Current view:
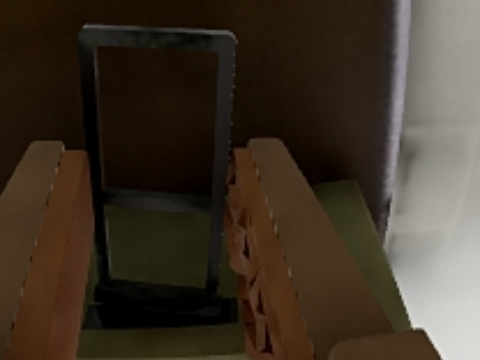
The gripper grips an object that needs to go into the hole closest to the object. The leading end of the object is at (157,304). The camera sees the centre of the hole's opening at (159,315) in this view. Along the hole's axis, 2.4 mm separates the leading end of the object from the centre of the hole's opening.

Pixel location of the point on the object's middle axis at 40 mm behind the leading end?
(155,52)
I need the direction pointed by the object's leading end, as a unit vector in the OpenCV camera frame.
[0.00, 0.92, 0.39]
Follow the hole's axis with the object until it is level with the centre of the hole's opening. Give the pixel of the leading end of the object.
(160,315)
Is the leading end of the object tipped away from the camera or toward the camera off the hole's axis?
Away
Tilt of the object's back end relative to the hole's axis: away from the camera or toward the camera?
Toward
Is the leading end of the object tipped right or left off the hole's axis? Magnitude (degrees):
Left, 9 degrees
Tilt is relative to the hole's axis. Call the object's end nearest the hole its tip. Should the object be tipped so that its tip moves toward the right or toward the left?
Its tip should move toward the right.
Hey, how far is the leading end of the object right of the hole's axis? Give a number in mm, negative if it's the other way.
0.1
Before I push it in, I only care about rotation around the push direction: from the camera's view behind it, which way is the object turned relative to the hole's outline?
Clockwise
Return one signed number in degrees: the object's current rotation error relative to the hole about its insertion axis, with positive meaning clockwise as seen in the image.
4
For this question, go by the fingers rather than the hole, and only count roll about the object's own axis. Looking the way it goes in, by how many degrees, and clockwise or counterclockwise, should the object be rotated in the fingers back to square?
It should be rotated 10° counterclockwise back to square.
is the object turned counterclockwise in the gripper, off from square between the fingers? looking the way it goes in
no
